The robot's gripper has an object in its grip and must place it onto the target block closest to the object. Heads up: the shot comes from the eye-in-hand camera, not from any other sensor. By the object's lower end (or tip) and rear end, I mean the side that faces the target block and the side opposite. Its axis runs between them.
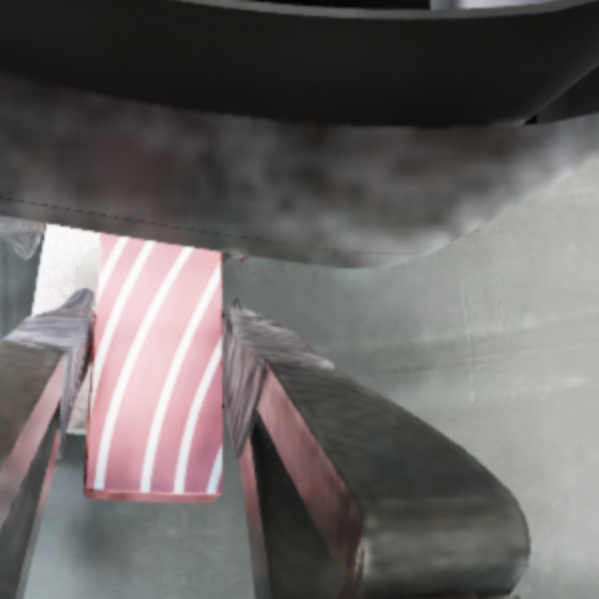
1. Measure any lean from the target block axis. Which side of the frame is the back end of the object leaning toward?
Right
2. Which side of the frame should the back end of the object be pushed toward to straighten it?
Left
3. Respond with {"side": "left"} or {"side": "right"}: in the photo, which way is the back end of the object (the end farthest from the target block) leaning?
{"side": "right"}
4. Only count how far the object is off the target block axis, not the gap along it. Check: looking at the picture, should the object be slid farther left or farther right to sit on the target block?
Farther left
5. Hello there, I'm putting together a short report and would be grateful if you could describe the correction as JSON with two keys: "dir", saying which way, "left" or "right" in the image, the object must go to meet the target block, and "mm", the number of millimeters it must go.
{"dir": "left", "mm": 8.2}
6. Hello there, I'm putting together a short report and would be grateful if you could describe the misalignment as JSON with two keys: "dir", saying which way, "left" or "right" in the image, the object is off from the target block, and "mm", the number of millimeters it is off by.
{"dir": "right", "mm": 8.2}
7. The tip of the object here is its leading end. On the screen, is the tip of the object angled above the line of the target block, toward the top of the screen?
No
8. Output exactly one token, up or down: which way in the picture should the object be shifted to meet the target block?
up
